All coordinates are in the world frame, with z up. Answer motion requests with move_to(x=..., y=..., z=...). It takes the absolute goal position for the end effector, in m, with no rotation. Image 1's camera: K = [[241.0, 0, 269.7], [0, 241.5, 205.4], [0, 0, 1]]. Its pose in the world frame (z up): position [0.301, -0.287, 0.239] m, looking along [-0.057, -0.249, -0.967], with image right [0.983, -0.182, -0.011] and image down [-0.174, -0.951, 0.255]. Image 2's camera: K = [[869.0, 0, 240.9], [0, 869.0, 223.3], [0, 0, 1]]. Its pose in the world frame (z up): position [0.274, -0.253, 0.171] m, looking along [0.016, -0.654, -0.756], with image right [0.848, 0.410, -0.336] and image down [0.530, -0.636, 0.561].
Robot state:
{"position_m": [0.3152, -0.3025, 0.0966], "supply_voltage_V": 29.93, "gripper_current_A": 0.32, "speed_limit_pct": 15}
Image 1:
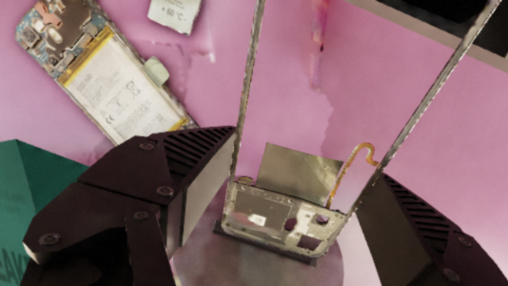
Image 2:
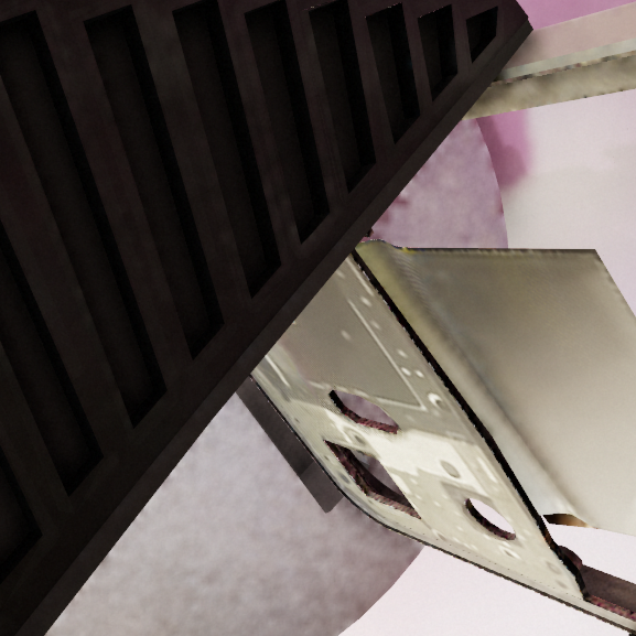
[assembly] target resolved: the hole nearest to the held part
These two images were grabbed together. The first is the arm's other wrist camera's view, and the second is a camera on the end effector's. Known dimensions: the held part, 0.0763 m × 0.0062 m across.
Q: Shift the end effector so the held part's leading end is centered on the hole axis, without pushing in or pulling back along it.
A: move_to(x=0.3120, y=-0.3003, z=0.0961)
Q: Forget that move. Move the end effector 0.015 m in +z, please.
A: move_to(x=0.3152, y=-0.3025, z=0.1116)
